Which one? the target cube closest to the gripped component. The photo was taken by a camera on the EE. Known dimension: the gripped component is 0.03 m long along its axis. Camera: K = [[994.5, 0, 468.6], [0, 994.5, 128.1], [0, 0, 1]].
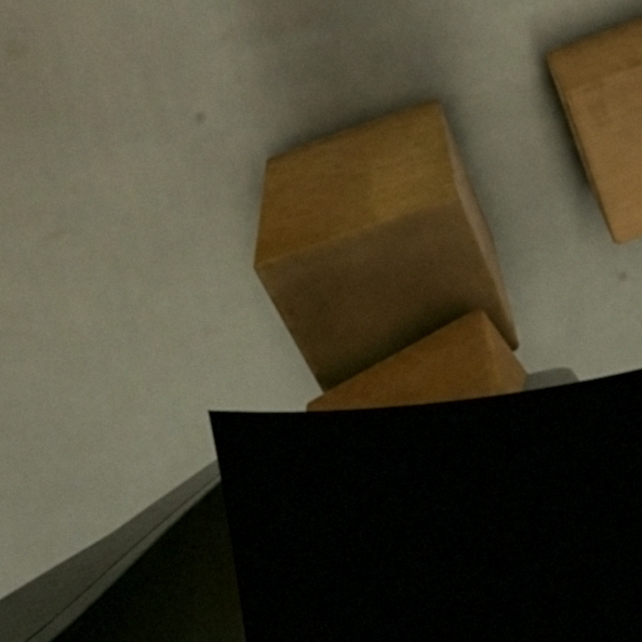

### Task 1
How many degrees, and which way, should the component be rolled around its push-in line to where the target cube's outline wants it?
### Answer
11° clockwise.
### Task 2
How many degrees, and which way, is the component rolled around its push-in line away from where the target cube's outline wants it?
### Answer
11° counterclockwise.
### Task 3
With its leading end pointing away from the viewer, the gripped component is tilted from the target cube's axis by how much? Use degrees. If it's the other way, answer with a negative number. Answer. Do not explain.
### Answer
+4
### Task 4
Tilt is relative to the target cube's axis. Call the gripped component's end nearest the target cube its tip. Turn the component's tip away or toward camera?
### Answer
toward
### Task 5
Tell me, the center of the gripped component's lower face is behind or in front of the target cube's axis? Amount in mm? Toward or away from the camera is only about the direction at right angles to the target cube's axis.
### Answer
behind, 19.1 mm
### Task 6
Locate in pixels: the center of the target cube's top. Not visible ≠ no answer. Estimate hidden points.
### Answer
(392, 311)
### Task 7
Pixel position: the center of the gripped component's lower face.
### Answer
(443, 420)
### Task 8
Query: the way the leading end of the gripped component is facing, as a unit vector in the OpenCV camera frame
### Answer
[-0.11, -0.40, 0.91]
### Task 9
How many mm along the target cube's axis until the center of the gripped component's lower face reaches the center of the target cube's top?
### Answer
3.0 mm
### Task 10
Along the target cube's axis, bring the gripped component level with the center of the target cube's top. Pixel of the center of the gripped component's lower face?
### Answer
(441, 406)
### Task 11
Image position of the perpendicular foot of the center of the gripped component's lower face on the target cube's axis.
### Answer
(393, 325)
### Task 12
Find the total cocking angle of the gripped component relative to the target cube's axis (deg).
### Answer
4 deg
